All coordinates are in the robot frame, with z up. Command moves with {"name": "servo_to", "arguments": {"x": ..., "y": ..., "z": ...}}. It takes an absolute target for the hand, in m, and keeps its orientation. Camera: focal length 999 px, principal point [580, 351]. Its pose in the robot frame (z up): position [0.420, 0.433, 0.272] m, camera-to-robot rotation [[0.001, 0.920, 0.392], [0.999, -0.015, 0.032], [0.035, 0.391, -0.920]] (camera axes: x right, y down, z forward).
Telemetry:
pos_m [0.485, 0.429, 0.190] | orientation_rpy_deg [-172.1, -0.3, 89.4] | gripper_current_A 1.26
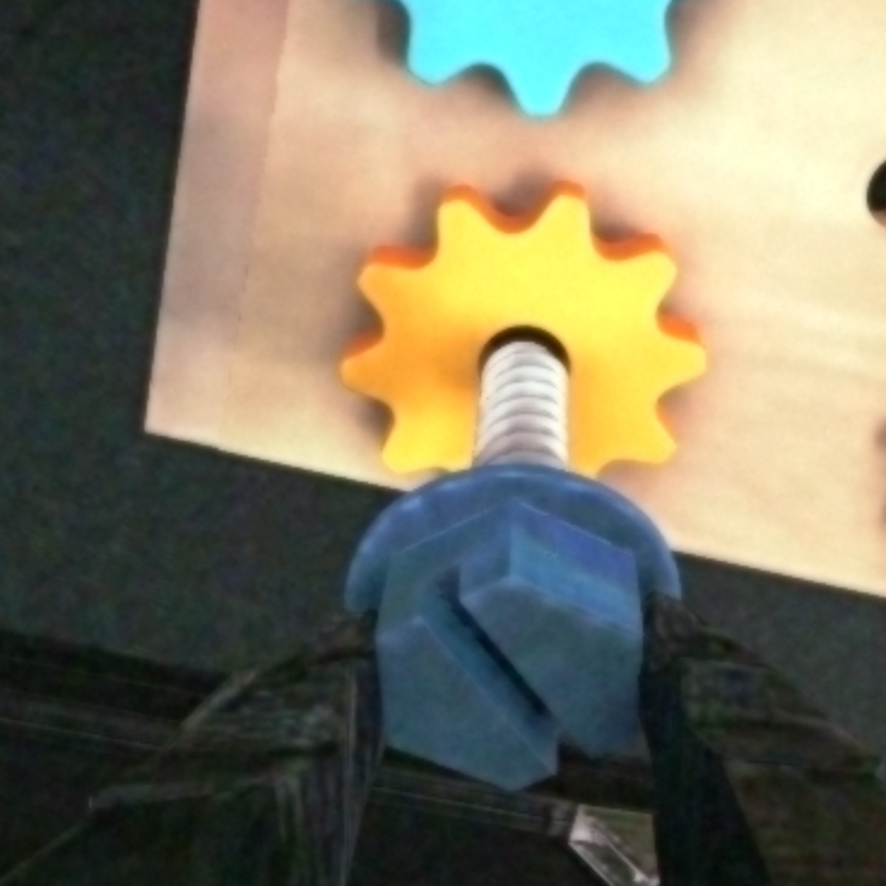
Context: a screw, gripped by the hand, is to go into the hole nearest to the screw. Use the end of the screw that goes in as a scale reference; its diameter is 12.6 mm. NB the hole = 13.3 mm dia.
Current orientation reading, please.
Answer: [-172.1, -0.3, 89.4]
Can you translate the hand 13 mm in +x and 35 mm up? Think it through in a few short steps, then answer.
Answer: Now at [0.485, 0.429, 0.190]
Move by [0.013, 0.000, 0.035]
x: 0.485 + 0.013 = 0.498
y: 0.429 + 0.000 = 0.429
z: 0.190 + 0.035 = 0.225
So: {"name": "servo_to", "arguments": {"x": 0.498, "y": 0.429, "z": 0.225}}
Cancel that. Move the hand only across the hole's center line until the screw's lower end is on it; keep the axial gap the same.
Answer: {"name": "servo_to", "arguments": {"x": 0.485, "y": 0.429, "z": 0.190}}
